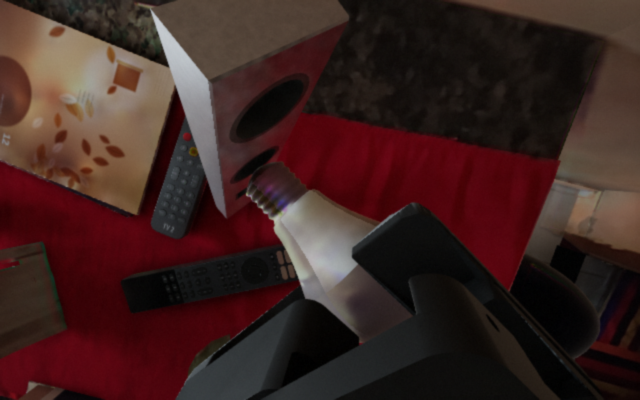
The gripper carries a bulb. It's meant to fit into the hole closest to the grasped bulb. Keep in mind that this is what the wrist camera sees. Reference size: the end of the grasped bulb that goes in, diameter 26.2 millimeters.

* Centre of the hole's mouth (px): (255, 165)
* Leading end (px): (258, 171)
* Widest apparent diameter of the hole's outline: 52 px
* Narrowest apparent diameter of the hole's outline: 11 px
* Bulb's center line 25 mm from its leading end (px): (290, 204)
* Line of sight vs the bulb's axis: 73°
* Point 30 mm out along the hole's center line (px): (289, 207)
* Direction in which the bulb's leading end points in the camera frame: [-0.70, -0.72, 0.03]
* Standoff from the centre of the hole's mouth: 4.3 mm
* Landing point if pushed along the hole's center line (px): (252, 164)

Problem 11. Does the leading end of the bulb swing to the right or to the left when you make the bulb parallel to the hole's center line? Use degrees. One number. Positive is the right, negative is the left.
5

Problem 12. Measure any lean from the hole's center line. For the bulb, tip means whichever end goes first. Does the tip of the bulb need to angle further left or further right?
Further right

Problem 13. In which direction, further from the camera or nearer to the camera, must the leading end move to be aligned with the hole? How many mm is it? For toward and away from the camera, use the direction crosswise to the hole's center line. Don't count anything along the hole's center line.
Can't tell exactly from this view: probably between 0.0 mm and 12.0 mm further. I'd look again from closer, or from another side.

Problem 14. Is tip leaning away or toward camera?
away

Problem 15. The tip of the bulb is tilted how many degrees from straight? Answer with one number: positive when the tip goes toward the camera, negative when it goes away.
-7°
